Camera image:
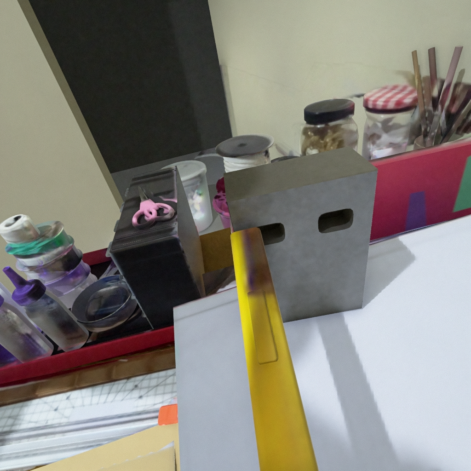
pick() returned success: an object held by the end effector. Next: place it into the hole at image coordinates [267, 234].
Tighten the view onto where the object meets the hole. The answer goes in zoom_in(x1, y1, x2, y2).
zoom_in(170, 180, 310, 320)
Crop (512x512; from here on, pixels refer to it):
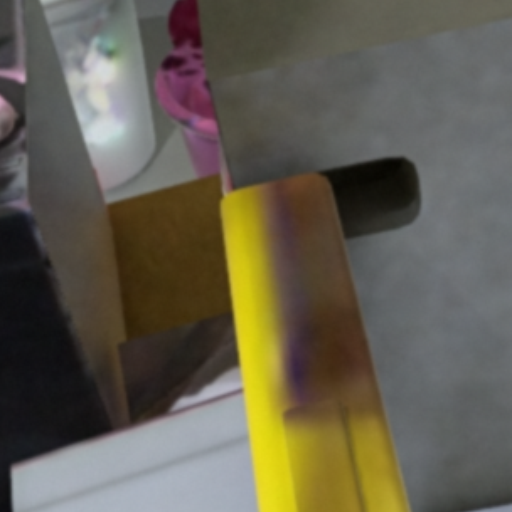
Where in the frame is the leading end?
[275, 195]
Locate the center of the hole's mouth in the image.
[356, 201]
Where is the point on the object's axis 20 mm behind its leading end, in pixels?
[298, 318]
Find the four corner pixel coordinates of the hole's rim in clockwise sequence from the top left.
[286, 177], [416, 151], [424, 223], [301, 248]
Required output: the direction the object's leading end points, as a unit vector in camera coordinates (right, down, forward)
[-0.10, -0.69, 0.72]
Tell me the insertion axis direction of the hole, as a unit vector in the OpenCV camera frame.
[-0.08, -0.58, 0.81]
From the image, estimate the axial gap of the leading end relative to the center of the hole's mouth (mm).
6.7
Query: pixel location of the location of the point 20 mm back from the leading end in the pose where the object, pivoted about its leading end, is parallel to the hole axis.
[295, 301]
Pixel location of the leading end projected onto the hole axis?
[365, 231]
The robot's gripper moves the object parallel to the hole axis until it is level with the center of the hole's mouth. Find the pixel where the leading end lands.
[270, 166]
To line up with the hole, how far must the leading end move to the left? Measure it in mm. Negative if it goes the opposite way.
-10.0
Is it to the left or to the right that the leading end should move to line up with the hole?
right
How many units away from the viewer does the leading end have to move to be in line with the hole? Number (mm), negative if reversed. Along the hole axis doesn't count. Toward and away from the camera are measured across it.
8.9
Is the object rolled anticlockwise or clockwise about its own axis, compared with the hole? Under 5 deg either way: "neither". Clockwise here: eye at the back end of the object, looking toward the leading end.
neither
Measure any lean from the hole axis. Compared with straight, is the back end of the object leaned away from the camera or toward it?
Away from the camera
